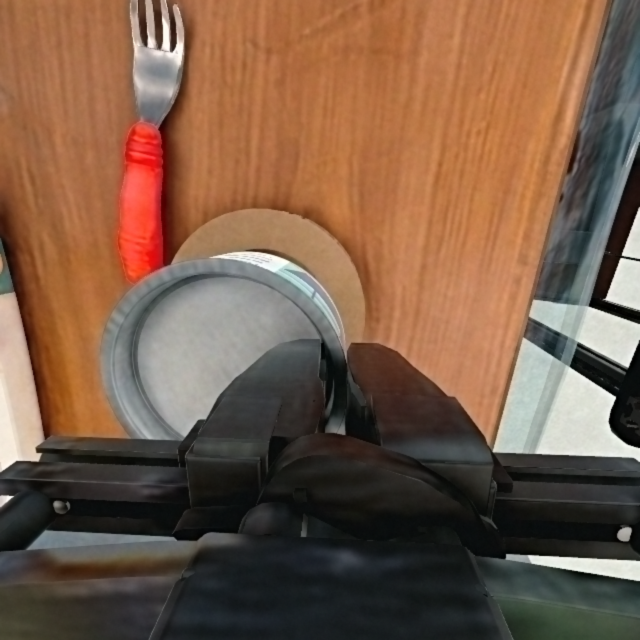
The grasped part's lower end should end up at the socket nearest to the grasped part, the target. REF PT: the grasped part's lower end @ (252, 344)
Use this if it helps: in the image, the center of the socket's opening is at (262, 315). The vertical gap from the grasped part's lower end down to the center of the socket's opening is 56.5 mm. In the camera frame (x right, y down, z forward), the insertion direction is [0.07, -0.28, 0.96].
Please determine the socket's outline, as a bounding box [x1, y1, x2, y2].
[197, 249, 328, 376]
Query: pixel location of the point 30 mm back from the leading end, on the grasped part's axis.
(224, 383)
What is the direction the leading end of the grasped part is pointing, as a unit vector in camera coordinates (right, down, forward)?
[0.07, -0.28, 0.96]
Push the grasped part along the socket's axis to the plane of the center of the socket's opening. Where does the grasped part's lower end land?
(281, 306)
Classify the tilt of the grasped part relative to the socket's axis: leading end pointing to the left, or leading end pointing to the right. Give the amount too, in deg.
0 degrees
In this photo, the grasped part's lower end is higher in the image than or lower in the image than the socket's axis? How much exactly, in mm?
Higher, 5.2 mm
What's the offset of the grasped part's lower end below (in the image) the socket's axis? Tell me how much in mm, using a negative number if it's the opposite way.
-5.2
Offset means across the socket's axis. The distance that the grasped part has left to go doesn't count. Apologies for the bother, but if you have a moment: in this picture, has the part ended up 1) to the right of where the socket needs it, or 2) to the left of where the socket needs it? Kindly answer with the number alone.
1
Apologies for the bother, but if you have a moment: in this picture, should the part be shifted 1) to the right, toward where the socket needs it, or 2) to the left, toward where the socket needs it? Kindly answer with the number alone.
2
